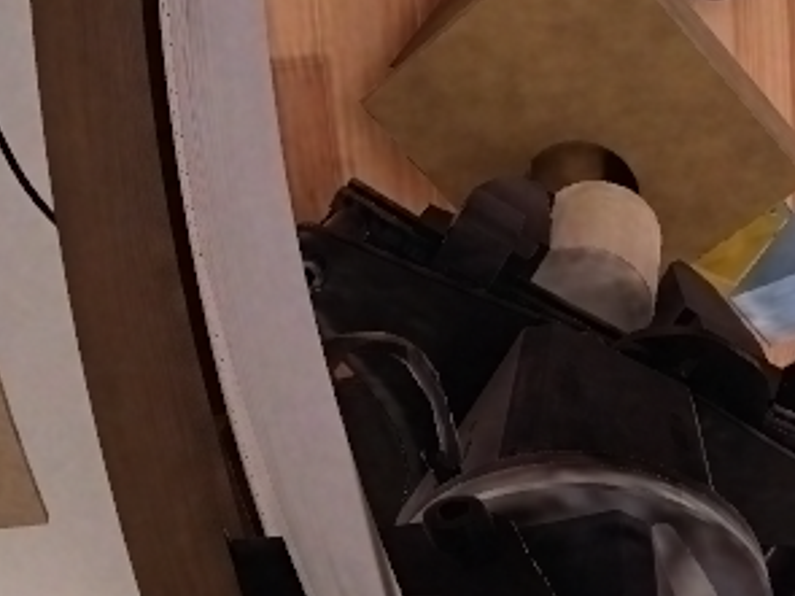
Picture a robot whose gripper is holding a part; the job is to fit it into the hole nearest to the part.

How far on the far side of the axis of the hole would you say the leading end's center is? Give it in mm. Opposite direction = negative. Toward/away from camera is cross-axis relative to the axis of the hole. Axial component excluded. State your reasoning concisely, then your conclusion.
Leading end at (598, 234), hole at (579, 195)
Gap along the axis ≈ 20.9 mm
Pushed straight in, it lands at (607, 195)
Its miss has a component of 7.3 px to the near side
Scale that way ≈ 3.46 px/mm
Offset = 7.3 / 3.46 = 2.1 mm
Answer: -2.1
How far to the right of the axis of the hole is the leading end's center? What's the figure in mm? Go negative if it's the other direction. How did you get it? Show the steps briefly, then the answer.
Leading end at (598, 234), hole at (579, 195)
Gap along the axis ≈ 20.9 mm
Pushed straight in, it lands at (607, 195)
Its miss has a component of 26.9 px right
Scale that way ≈ 3.92 px/mm
Offset = 26.9 / 3.92 = 6.9 mm
Answer: 6.9
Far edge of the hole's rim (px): (566, 245)
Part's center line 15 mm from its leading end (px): (590, 268)
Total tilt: 1 degree
